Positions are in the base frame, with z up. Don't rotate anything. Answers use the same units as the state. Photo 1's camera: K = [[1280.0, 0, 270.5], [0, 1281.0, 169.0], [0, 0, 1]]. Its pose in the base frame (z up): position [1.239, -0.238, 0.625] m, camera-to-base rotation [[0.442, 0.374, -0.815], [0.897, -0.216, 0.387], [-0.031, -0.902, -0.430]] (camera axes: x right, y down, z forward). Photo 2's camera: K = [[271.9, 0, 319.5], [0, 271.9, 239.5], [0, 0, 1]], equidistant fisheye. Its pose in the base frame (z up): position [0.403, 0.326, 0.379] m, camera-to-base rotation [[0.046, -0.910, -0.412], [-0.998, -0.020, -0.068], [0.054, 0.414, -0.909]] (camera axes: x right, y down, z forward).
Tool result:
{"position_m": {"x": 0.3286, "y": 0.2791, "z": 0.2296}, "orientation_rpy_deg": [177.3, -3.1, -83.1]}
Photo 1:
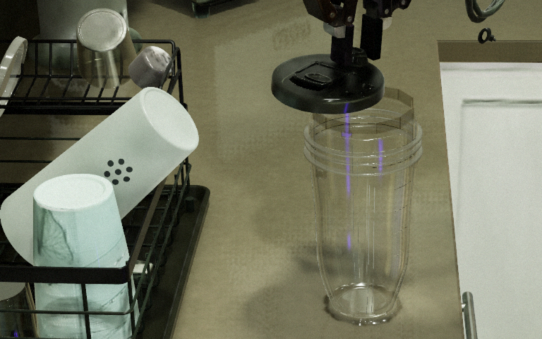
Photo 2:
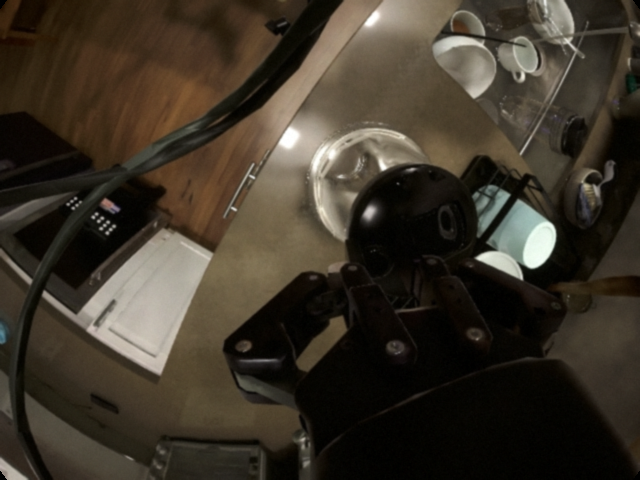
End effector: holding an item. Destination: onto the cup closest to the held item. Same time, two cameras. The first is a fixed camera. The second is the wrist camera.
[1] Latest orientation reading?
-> [177.3, -3.1, -83.1]

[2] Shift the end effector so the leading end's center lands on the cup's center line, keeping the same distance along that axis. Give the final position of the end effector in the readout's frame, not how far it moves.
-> {"x": 0.3494, "y": 0.3022, "z": 0.2296}

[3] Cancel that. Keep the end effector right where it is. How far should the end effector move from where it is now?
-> {"x": 0.0000, "y": 0.0000, "z": 0.0000}
